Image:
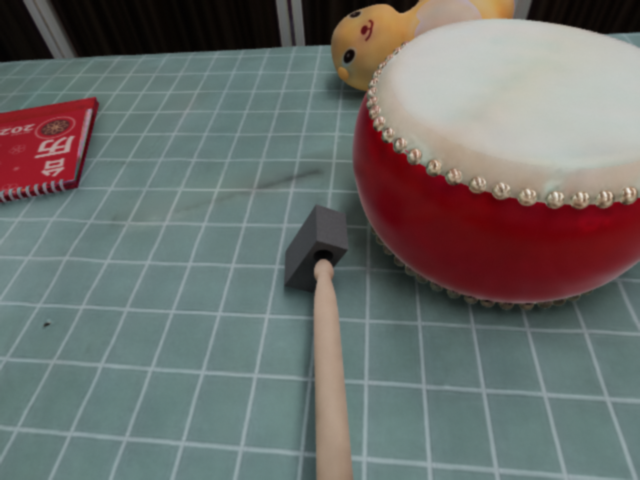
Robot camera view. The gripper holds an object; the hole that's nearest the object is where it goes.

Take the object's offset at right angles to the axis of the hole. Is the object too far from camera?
Yes

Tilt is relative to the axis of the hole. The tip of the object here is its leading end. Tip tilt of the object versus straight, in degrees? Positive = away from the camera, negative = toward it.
+16°

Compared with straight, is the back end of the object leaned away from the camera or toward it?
Toward the camera

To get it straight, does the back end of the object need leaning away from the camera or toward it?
Away from the camera
